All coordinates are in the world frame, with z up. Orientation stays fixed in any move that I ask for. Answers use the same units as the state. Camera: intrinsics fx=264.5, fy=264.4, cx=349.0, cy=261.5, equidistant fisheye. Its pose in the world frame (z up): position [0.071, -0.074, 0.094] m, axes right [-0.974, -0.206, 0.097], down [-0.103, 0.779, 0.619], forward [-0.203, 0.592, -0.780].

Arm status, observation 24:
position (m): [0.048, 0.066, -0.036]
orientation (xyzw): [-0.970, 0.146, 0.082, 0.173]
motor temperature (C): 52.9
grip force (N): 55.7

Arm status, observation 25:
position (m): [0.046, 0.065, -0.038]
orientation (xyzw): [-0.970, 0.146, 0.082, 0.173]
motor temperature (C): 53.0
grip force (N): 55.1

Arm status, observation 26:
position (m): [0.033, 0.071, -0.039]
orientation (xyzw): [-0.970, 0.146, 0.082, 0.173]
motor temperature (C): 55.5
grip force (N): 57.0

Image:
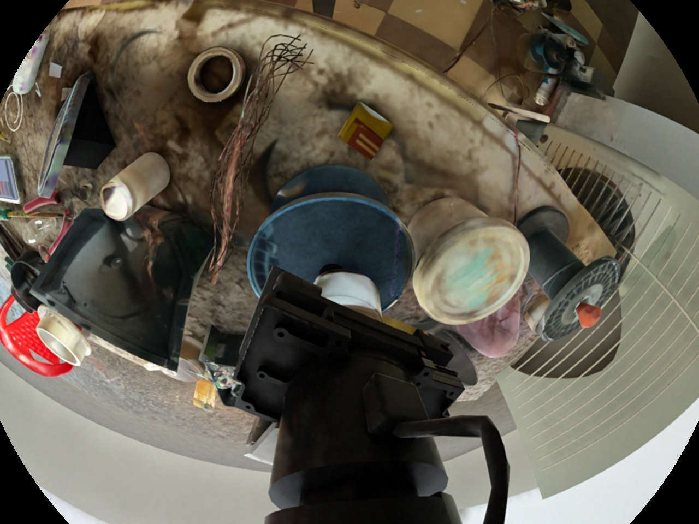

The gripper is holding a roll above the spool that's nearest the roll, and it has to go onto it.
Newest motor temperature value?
55.5 C

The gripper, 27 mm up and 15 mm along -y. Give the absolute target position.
[0.033, 0.056, -0.012]
